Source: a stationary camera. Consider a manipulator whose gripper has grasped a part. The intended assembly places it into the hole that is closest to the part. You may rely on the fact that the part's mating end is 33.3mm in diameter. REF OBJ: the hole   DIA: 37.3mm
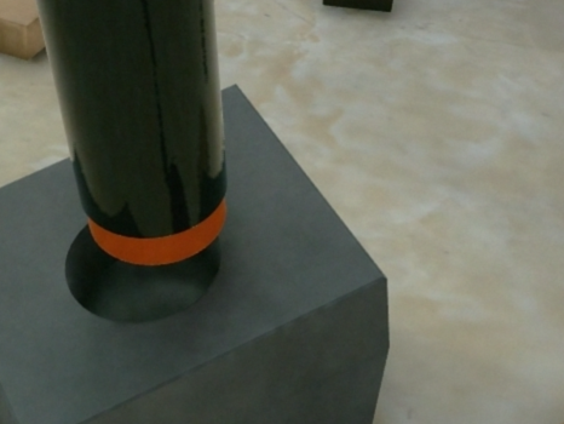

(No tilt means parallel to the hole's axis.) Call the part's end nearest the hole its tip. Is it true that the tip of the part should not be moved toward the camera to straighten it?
Yes
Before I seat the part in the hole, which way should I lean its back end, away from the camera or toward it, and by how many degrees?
Toward the camera, by 4 degrees.
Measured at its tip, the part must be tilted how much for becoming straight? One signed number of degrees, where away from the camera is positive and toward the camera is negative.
+4°
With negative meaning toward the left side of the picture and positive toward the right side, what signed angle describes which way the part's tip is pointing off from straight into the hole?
-4°
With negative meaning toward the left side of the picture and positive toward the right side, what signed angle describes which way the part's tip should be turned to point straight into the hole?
+4°
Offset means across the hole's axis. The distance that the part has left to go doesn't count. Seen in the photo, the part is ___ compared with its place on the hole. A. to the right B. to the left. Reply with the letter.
A
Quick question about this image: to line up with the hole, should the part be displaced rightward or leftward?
It should be displaced leftward.
